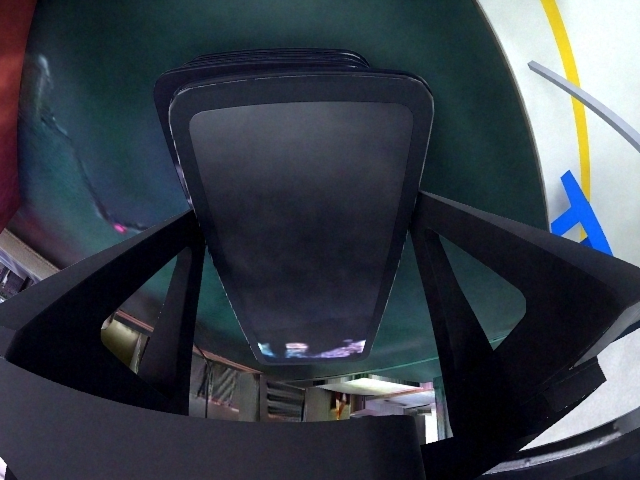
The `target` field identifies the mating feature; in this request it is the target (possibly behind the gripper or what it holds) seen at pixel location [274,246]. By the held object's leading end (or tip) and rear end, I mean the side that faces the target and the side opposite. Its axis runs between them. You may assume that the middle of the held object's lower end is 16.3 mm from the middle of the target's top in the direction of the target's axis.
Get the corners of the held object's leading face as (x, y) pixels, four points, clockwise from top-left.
(165, 84), (435, 74), (368, 351), (257, 356)
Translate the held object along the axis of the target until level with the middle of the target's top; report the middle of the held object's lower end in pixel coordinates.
(311, 248)
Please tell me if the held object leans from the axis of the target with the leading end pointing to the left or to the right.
left
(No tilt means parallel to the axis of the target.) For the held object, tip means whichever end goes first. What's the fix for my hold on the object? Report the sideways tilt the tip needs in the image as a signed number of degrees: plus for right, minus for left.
6°
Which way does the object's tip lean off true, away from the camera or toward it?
Away
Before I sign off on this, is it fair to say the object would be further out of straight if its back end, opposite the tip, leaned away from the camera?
No
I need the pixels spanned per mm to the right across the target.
2.1
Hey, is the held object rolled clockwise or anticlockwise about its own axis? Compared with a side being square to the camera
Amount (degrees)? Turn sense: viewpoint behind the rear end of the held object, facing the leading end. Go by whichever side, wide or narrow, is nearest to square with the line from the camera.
anticlockwise, 1°
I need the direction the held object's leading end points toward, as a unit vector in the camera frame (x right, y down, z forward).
[-0.06, -0.68, 0.73]
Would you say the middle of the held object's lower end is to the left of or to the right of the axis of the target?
right
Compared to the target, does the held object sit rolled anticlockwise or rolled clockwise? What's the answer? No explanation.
anticlockwise
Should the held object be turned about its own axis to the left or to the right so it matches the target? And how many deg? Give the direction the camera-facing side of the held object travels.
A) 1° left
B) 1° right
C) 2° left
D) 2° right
D
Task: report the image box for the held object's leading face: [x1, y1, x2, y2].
[165, 74, 435, 356]
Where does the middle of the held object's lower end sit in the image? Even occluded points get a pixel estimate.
(308, 277)
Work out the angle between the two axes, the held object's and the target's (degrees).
10°
